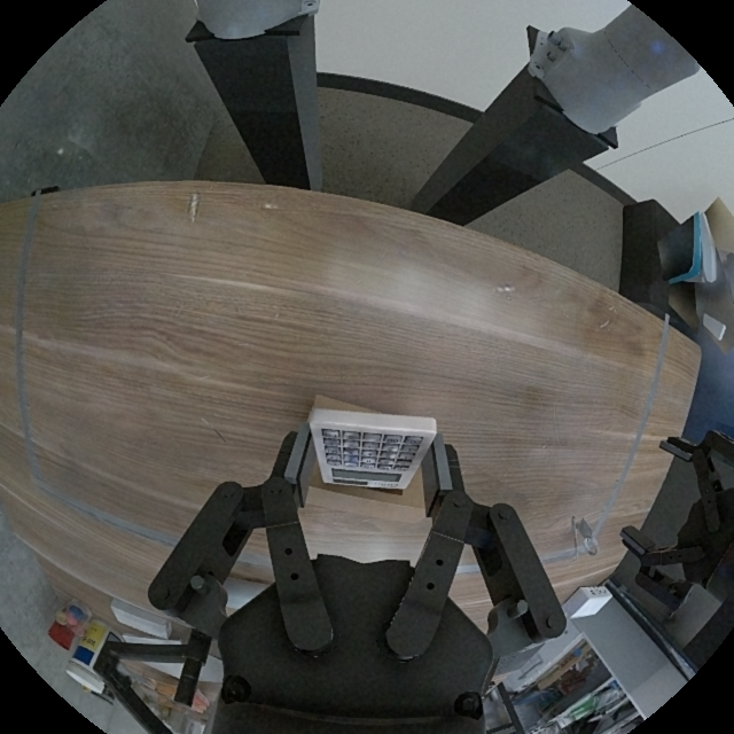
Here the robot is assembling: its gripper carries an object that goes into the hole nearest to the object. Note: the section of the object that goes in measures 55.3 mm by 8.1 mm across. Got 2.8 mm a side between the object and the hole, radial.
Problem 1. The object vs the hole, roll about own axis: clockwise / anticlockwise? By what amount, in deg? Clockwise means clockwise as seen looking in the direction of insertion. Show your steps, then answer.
Across its leading end, its midline runs from [324, 477] to [405, 484]
Matched to the hole, that would run from [324, 475] to [405, 485]
So it's rolled about 2° anticlockwise
Answer: anticlockwise, 2 deg

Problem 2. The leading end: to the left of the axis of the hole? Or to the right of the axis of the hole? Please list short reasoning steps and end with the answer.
Leading end at [365, 481], hole at [365, 480]
Gap along the axis ≈ 20.0 mm
Pushed straight in, it lands at [356, 491]
Its miss has a component of 9.1 px to the left
Scale that way ≈ 1.32 px/mm
Offset = 9.1 / 1.32 = 6.9 mm
Answer: left

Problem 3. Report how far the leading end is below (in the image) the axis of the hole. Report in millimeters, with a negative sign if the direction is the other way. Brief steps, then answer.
Leading end at [365, 481], hole at [365, 480]
Gap along the axis ≈ 20.0 mm
Pushed straight in, it lands at [356, 491]
Its miss has a component of 12.7 px toward the bottom of the picture
Scale that way ≈ 1.23 px/mm
Offset = 12.7 / 1.23 = 10.3 mm
Answer: 10.3

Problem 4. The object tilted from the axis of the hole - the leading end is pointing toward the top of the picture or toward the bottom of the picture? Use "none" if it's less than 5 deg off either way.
up
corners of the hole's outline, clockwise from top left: [327, 463], [403, 480], [402, 495], [324, 479]
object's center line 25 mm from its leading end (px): [366, 469]
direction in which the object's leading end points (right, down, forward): [-0.05, 0.62, 0.79]
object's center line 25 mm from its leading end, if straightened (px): [378, 465]
